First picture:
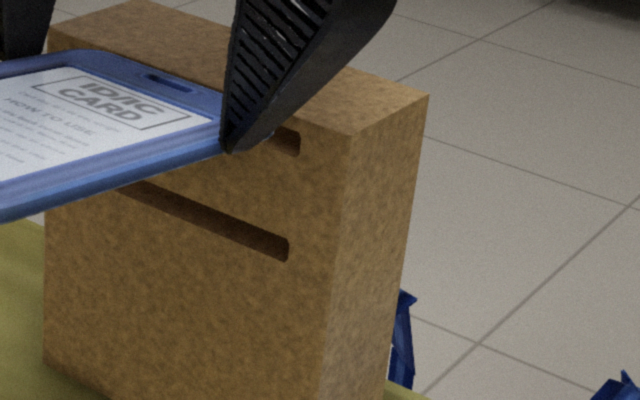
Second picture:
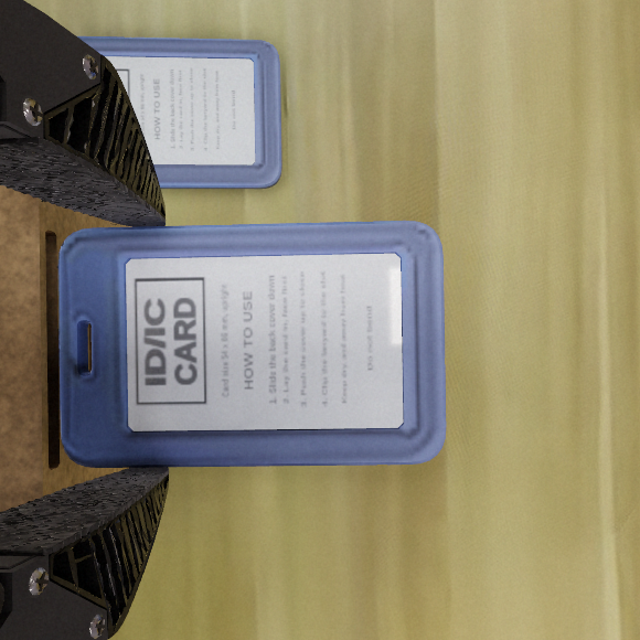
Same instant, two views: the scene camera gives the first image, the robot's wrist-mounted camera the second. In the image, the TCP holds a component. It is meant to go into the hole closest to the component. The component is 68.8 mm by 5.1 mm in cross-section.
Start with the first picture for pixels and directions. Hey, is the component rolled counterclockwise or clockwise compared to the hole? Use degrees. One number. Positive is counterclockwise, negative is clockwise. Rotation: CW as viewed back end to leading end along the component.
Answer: 0

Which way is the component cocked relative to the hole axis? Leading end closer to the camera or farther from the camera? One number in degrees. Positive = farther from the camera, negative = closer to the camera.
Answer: 4

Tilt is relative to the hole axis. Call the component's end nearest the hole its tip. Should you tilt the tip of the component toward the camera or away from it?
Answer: toward

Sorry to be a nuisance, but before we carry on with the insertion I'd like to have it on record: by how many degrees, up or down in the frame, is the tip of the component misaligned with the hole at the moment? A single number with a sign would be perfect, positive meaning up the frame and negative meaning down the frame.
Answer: -5°

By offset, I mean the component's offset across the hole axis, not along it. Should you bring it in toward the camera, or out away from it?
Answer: Out away from it

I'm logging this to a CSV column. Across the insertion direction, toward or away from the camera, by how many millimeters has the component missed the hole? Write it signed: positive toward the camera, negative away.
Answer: 4.6

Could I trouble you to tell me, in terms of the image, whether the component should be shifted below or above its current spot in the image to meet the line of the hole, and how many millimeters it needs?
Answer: Below, 5.9 mm

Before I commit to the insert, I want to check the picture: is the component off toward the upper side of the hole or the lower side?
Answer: It's off toward the upper side in the picture.
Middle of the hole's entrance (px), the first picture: (194, 107)
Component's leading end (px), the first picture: (184, 87)
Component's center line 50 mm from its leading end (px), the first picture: (58, 118)
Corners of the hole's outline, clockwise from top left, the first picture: (98, 59), (301, 133), (298, 159), (97, 83)
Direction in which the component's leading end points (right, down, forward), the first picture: [0.52, -0.22, 0.82]
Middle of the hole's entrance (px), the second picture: (52, 349)
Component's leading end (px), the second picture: (62, 348)
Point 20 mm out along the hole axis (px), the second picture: (121, 349)
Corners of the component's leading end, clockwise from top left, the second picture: (55, 242), (65, 245), (68, 451), (58, 454)
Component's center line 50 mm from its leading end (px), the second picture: (233, 345)
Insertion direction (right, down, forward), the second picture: [-1.00, 0.01, -0.08]
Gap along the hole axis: 5.7 mm
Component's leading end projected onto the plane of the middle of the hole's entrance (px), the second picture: (41, 348)
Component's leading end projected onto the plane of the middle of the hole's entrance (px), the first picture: (197, 82)
